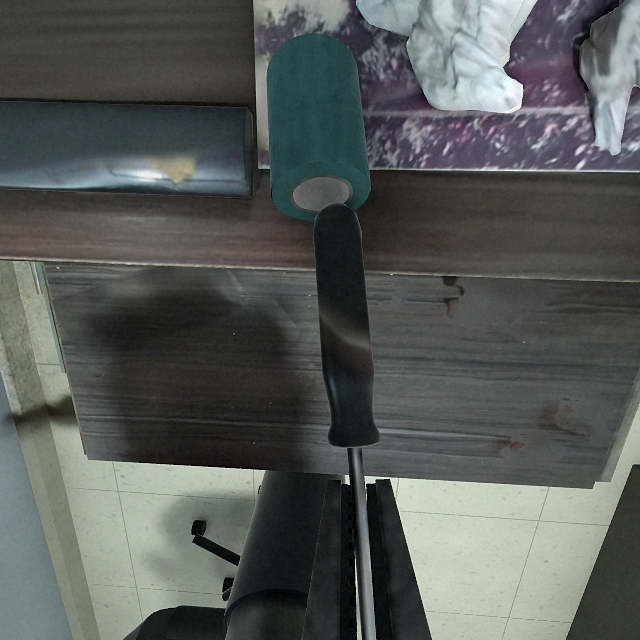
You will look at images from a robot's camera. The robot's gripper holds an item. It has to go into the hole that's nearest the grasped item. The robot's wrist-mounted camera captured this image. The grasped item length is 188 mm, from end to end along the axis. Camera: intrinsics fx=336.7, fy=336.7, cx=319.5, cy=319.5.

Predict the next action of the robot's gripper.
Tilt the item's back end 2° towards the camera, pivoting on its leading end. Shift the item 4.8 mm left and 8.2 mm towards the camera. Then guide it straight in.
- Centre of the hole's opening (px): (321, 195)
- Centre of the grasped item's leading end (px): (334, 206)
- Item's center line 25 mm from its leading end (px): (339, 267)
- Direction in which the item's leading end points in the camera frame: [-0.07, -0.98, 0.19]
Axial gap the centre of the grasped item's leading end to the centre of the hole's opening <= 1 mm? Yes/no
Yes
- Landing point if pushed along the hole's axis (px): (334, 206)
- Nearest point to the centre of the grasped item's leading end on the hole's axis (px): (321, 195)
